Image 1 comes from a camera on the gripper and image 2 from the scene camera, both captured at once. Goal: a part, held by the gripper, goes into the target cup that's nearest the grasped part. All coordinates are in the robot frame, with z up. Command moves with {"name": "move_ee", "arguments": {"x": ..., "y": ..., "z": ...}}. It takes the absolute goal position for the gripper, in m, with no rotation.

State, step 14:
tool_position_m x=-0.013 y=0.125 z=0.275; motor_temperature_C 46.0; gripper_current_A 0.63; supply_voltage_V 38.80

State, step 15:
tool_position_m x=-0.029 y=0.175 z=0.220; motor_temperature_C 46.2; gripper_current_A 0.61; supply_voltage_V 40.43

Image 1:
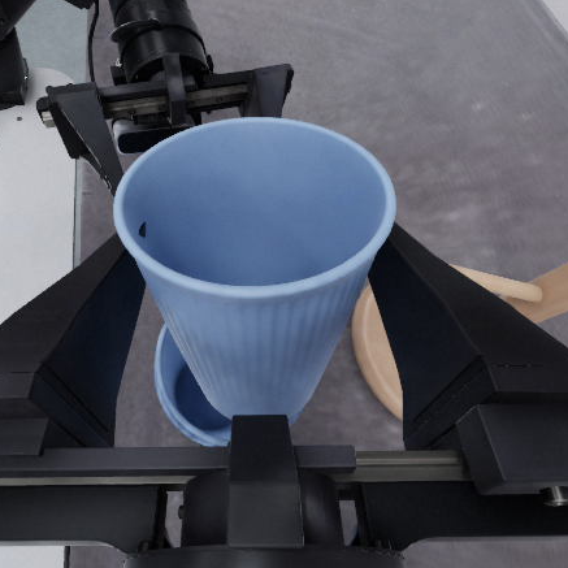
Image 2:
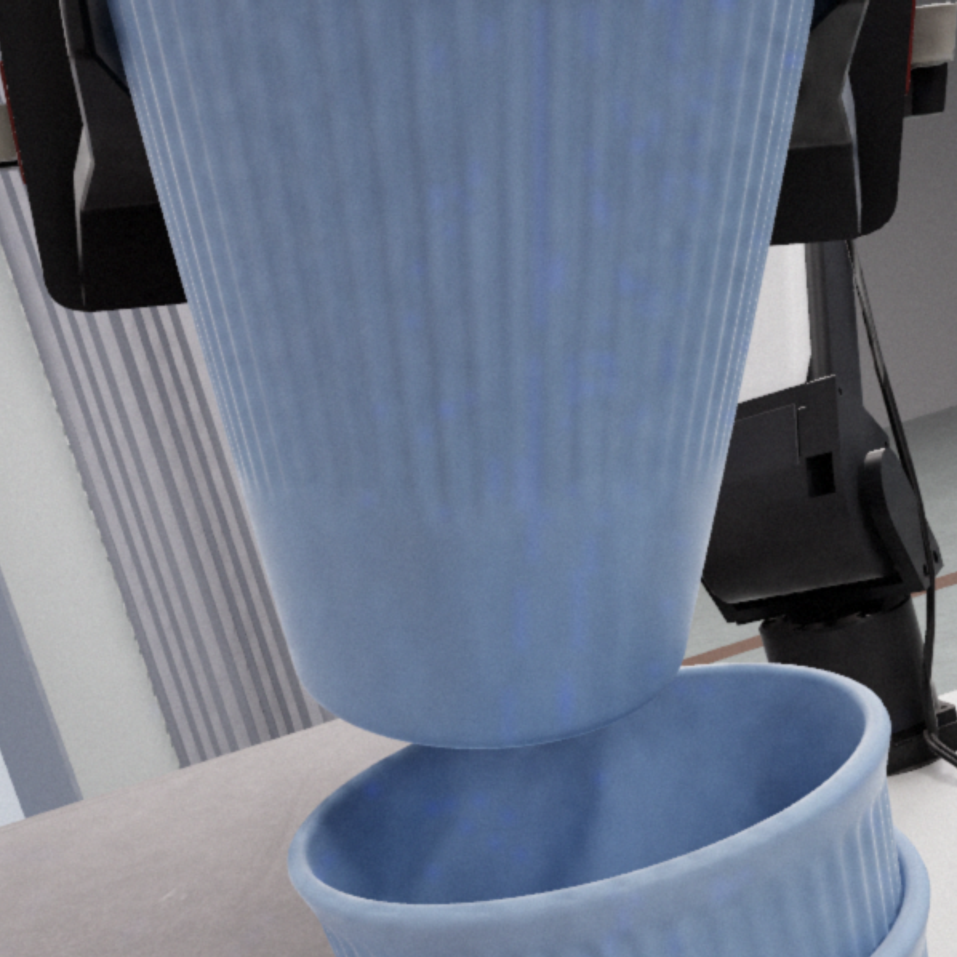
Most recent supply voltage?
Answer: 40.43 V
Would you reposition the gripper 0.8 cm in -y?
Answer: {"name": "move_ee", "arguments": {"x": -0.029, "y": 0.167, "z": 0.220}}
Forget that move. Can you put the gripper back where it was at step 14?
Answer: {"name": "move_ee", "arguments": {"x": -0.013, "y": 0.125, "z": 0.275}}
